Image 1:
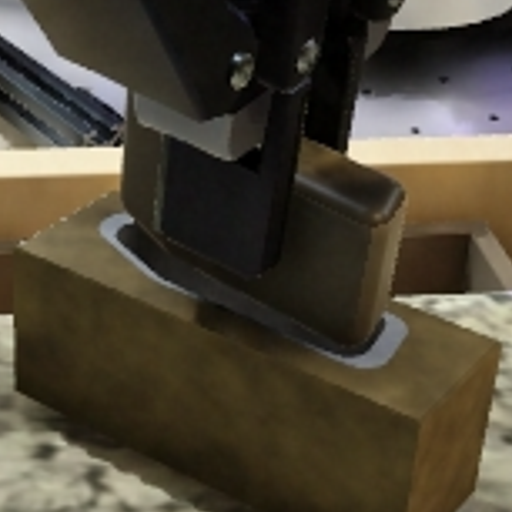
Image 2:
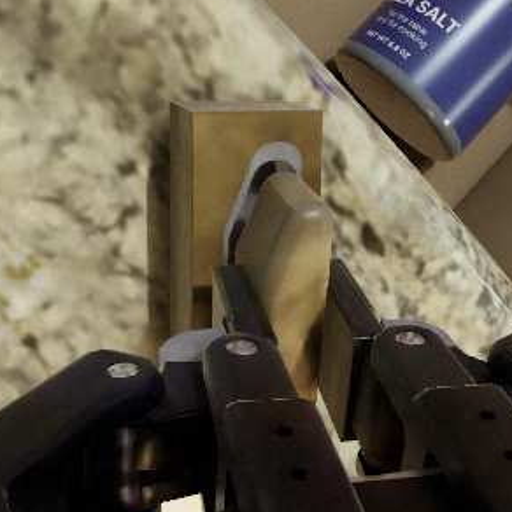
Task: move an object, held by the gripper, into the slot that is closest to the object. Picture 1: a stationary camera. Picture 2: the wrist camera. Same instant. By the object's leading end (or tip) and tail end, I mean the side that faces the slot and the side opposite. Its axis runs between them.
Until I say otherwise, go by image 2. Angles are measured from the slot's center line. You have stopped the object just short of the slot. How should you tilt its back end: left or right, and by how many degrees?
Right, 4°
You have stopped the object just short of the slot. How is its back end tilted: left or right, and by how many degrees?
Left, 4°
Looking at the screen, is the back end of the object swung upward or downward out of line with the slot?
downward
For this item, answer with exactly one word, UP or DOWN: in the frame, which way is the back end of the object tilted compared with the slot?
DOWN
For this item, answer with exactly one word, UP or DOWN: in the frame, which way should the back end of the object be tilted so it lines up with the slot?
UP
